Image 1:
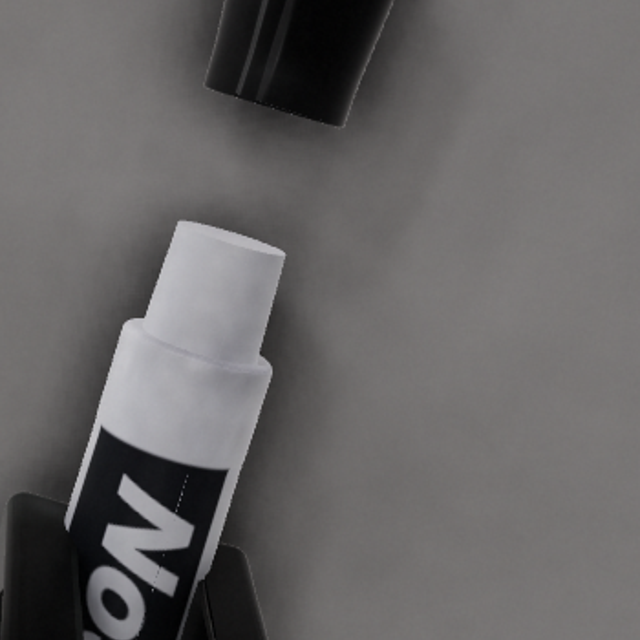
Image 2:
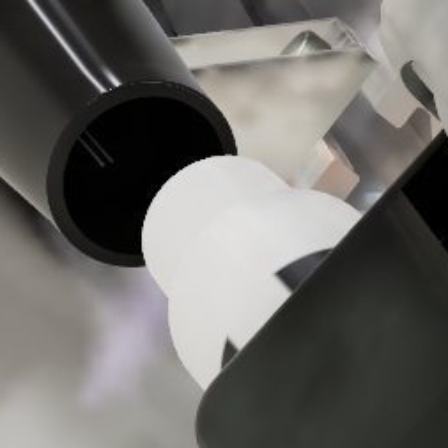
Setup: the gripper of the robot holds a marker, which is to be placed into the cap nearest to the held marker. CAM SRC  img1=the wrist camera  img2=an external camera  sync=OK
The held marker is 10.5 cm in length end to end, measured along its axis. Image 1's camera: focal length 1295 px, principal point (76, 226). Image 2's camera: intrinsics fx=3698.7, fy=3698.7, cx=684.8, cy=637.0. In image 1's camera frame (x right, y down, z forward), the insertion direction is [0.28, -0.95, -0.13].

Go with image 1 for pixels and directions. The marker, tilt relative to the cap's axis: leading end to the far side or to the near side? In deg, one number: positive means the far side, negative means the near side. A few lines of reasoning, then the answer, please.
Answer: Leading end at (231, 237)
30 mm back along its center line: (151, 495)
If it were straight, that would be at (150, 494)
The difference has a component of 0.5 px to the near side
At about 2.82 px/mm, that's 0.5 / 2.82 = 0.2 mm
Its back end leans asin(0.2 / 30) = 0° that way
Answer: 0
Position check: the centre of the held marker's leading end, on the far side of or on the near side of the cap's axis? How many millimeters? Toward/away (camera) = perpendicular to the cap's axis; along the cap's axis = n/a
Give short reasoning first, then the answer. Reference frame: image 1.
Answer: Image 1: leading end at (231, 237), cap at (272, 108)
Image 2: leading end at (218, 230), cap at (144, 176)
Let g be the gap along the axis, d the offset away from image 1's camera, and s the offset to the right in image 1
s ≈ 0.0 mm
In image 1 it looks 14.5 mm out along the axis: 1.0 g = 14.5
In image 2 it looks 1.5 mm across the axis (right is positive): -0.91 d + 0.4 s = 1.5
Solving: g = 14.5 mm, d = -1.6 mm
Answer: 1.6 mm to the near side
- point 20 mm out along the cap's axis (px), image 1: (216, 283)
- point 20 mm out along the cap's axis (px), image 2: (233, 278)
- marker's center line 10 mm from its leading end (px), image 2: (266, 283)
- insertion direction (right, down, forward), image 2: [-0.44, -0.47, 0.76]
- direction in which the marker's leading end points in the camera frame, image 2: [-0.45, -0.47, 0.76]
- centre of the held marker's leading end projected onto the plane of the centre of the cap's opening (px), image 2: (154, 158)
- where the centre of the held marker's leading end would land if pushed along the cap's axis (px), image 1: (272, 108)
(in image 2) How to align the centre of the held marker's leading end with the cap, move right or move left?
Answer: left
